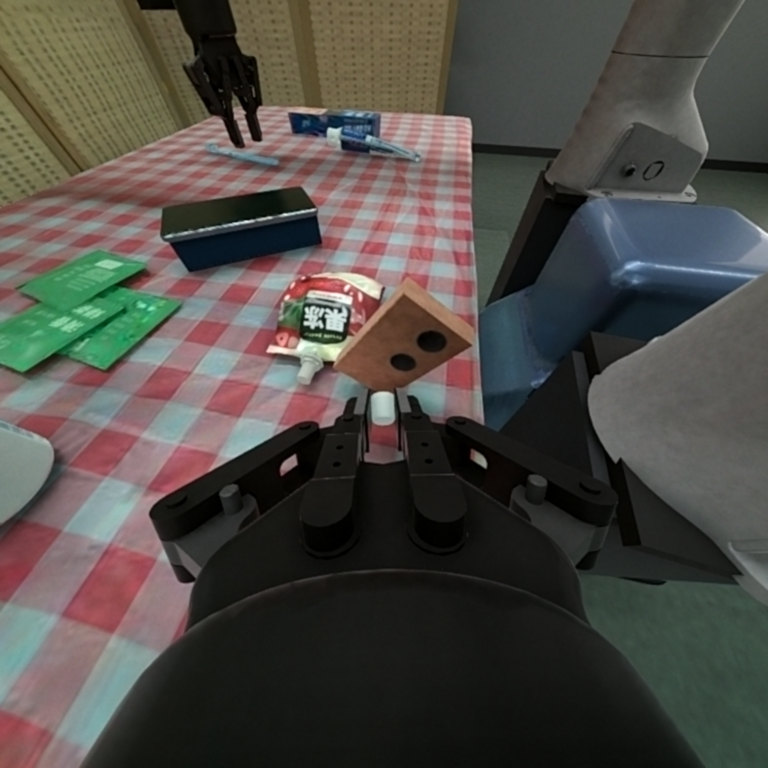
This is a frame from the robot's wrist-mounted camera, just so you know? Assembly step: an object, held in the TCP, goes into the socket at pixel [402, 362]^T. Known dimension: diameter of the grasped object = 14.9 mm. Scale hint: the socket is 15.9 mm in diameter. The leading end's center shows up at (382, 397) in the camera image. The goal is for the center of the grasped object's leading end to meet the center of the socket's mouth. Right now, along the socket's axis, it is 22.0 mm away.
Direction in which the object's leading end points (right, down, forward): [-0.02, -0.86, 0.52]
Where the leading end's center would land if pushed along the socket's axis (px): (389, 370)
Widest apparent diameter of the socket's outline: 25 px
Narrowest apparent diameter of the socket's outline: 16 px
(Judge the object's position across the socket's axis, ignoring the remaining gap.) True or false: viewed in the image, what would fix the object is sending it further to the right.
True
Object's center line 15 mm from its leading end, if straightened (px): (377, 418)
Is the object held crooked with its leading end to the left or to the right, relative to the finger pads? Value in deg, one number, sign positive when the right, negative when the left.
+0.5
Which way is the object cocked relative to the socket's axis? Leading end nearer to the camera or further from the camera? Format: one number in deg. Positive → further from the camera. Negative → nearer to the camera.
-2.3
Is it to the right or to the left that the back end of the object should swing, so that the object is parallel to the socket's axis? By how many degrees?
Left, 13.1°
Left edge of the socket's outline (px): (390, 360)
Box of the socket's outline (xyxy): [390, 354, 415, 370]
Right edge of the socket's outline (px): (415, 365)
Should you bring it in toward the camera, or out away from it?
In toward the camera
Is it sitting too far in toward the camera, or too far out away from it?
Too far out away from it
